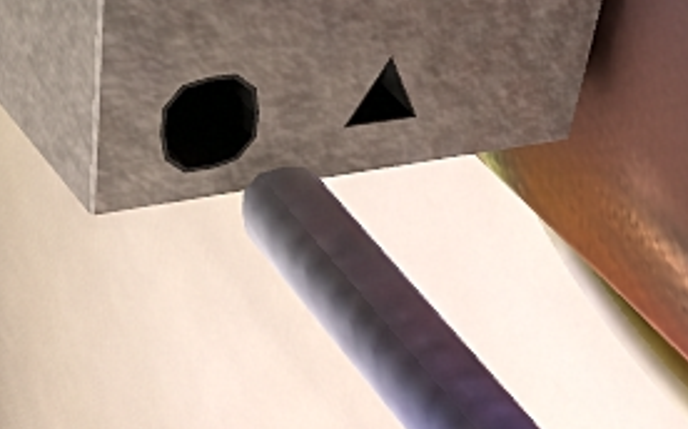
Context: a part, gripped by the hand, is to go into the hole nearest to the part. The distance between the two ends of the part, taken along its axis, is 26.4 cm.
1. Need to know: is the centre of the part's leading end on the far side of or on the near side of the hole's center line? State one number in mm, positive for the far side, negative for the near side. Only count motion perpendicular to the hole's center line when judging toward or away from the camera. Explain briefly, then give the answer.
Leading end at (276, 198), hole at (210, 123)
Gap along the axis ≈ 9.6 mm
Pushed straight in, it lands at (220, 135)
Its miss has a component of 15.3 px to the far side
Scale that way ≈ 9.27 px/mm
Offset = 15.3 / 9.27 = 1.7 mm
Answer: 1.7

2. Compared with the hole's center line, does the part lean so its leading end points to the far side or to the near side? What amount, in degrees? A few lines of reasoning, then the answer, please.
Leading end at (276, 198)
30 mm back along its center line: (436, 386)
If it were straight, that would be at (475, 418)
The difference has a component of 44.0 px to the near side
At about 8.09 px/mm, that's 44.0 / 8.09 = 5.4 mm
Its rear end leans asin(5.4 / 30) = 10° that way, so its leading end points to the far side
Answer: far side, 10°

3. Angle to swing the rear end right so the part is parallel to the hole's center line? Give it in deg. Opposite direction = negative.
1
